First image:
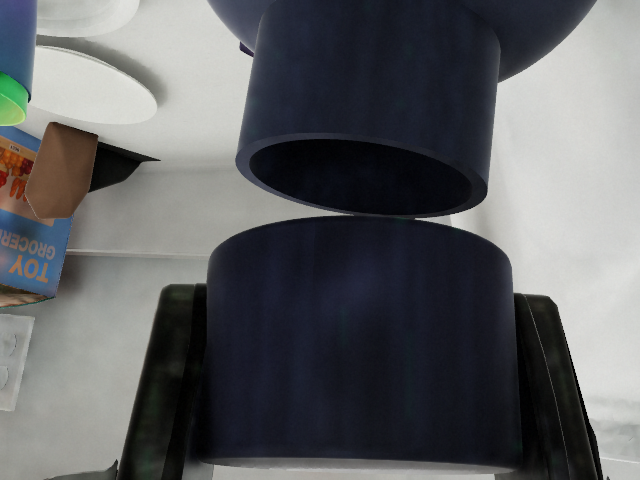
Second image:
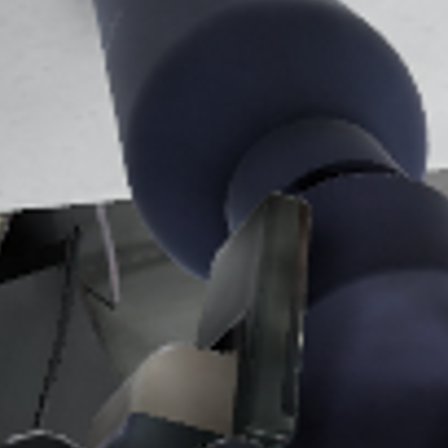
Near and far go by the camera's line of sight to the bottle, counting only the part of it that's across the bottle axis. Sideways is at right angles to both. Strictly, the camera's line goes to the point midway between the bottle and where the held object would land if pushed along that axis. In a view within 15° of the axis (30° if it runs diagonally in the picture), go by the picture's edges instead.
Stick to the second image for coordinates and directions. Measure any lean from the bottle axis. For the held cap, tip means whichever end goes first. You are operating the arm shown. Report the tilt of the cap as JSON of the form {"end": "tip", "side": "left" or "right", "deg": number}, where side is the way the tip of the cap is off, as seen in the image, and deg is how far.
{"end": "tip", "side": "right", "deg": 9}
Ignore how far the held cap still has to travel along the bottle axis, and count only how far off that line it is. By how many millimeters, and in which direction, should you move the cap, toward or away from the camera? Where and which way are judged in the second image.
2 mm away from the camera
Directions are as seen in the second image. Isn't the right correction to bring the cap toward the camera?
No
